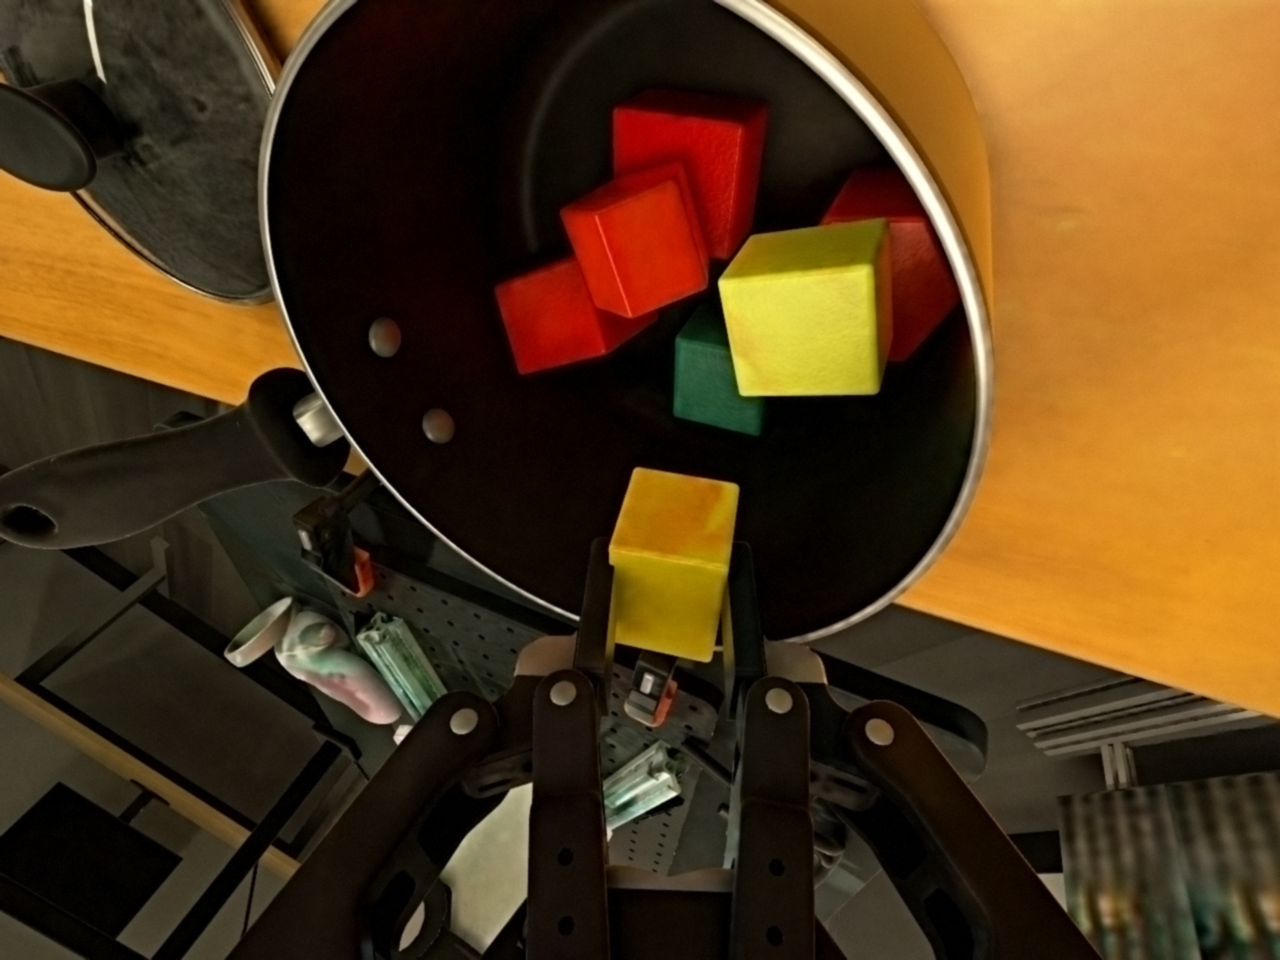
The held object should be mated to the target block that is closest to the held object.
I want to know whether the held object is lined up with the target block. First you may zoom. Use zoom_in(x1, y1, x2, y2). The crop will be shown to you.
zoom_in(500, 260, 950, 710)
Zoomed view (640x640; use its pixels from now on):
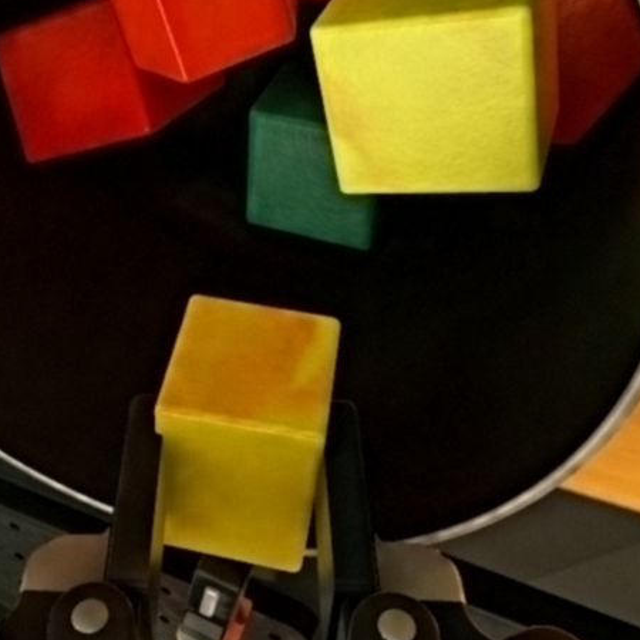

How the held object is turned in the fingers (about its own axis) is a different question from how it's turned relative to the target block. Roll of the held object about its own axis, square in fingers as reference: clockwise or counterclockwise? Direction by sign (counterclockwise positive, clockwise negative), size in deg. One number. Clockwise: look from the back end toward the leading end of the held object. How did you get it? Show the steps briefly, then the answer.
Across its leading end, its midline runs from (188, 367) to (328, 390)
Square in the fingers, that would run from (188, 368) to (328, 389)
So it's rolled about 2° clockwise
Final answer: -2

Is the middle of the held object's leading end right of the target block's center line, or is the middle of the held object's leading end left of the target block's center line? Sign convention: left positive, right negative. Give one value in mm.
-9.9

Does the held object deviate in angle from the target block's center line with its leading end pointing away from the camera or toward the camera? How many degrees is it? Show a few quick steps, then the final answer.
Leading end at (257, 378)
20 mm back along its center line: (240, 457)
If it were straight, that would be at (220, 452)
The difference has a component of 4.1 px toward the camera
At about 3.24 px/mm, that's 4.1 / 3.24 = 1.3 mm
Its back end leans asin(1.3 / 20) = 4° that way, so its leading end points away from the camera
Final answer: Away, 4°

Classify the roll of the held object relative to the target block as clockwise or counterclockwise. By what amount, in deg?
Clockwise, 2°

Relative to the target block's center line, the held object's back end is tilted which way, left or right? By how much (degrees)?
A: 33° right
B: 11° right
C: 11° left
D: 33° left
B

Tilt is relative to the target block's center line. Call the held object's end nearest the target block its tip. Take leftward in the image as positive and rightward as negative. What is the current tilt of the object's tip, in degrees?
11°

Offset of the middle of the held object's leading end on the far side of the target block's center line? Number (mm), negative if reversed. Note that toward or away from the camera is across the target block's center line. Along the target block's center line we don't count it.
8.7

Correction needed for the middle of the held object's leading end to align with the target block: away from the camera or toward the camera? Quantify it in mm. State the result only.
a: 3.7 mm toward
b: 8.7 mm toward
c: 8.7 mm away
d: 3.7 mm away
b

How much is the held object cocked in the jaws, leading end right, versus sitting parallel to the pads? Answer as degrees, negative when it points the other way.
10
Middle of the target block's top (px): (309, 183)
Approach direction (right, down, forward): [0.39, -0.63, 0.68]
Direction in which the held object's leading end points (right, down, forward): [0.20, -0.66, 0.72]
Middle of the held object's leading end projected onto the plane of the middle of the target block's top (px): (333, 229)
